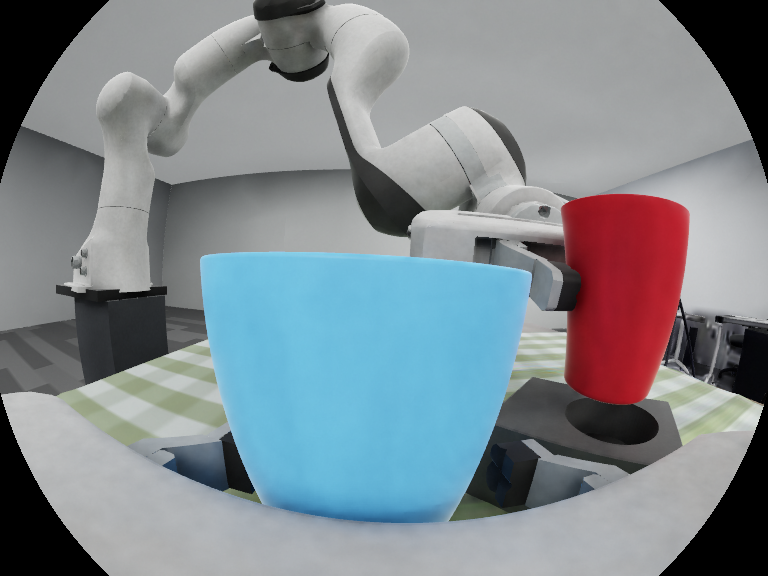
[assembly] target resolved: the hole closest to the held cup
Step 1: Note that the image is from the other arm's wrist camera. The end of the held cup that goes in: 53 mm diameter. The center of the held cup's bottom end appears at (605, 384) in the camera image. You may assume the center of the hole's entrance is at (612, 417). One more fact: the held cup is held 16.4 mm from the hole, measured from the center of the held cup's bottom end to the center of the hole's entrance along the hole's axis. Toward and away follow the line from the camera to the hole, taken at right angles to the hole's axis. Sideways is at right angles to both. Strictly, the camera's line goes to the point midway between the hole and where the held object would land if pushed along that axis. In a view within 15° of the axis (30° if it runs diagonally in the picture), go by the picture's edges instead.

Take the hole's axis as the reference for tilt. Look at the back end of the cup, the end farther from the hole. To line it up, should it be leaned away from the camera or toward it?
Away
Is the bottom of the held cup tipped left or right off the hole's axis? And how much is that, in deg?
2 degrees left
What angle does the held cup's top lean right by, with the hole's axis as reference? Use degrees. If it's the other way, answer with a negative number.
+2
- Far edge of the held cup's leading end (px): (610, 371)
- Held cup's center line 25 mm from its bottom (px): (617, 335)
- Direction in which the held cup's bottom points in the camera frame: [-0.04, 0.99, 0.10]
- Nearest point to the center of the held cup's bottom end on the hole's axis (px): (621, 387)
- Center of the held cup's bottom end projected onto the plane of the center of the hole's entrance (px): (597, 415)
